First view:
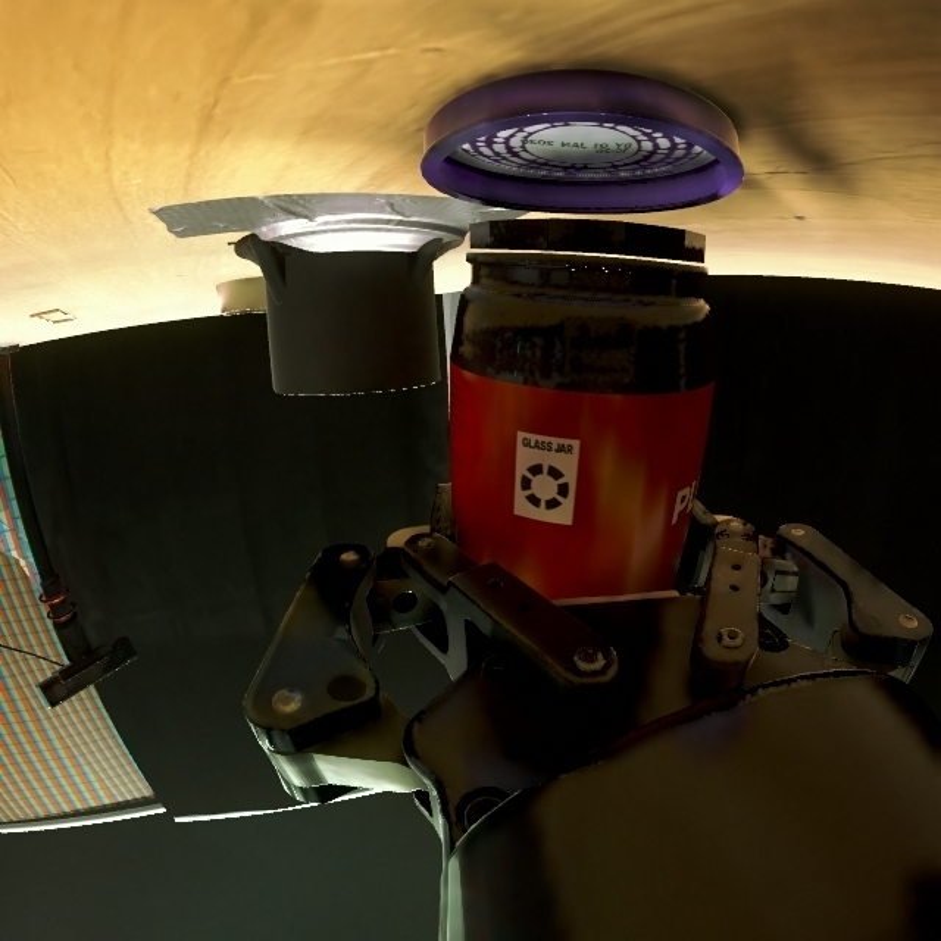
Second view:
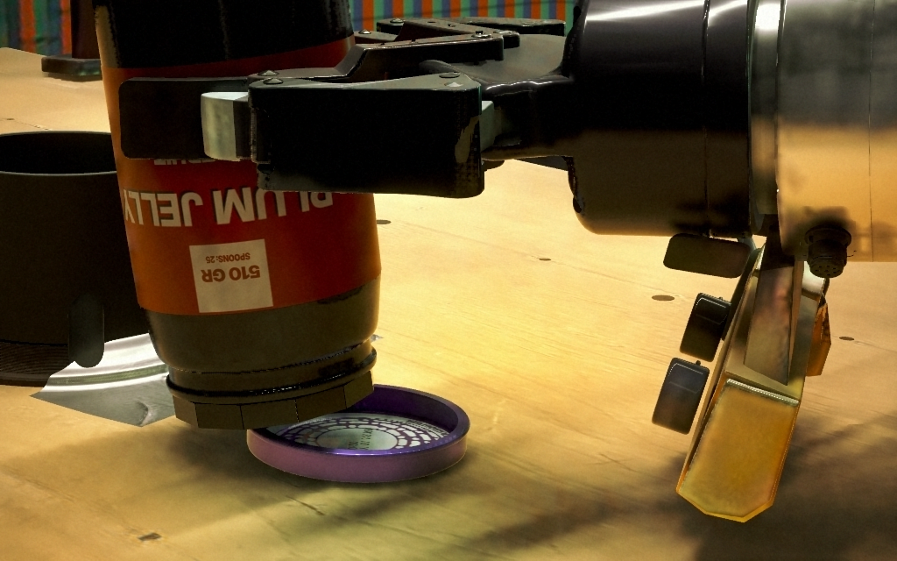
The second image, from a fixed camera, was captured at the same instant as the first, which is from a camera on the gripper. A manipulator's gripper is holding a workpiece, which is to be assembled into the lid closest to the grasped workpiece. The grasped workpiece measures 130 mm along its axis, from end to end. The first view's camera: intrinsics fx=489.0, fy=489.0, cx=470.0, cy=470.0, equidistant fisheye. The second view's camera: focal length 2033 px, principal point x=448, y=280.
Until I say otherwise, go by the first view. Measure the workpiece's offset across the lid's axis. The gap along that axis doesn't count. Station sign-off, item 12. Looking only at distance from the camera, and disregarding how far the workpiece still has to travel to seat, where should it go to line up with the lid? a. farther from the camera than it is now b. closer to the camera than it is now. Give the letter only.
b

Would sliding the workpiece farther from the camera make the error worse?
Yes

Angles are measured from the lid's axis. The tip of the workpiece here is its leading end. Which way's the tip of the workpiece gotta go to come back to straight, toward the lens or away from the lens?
Away

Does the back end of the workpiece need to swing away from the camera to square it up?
No

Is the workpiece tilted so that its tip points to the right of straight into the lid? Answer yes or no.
yes

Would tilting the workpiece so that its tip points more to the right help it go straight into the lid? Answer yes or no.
no
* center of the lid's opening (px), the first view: x=582, y=176
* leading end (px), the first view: x=587, y=224
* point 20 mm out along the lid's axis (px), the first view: x=584, y=267
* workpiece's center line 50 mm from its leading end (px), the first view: x=579, y=408
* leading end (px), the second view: x=276, y=399
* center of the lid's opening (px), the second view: x=357, y=417
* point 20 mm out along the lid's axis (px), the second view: x=359, y=353
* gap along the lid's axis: 5.6 mm
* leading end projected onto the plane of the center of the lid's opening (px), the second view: x=276, y=417
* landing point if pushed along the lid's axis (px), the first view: x=587, y=203
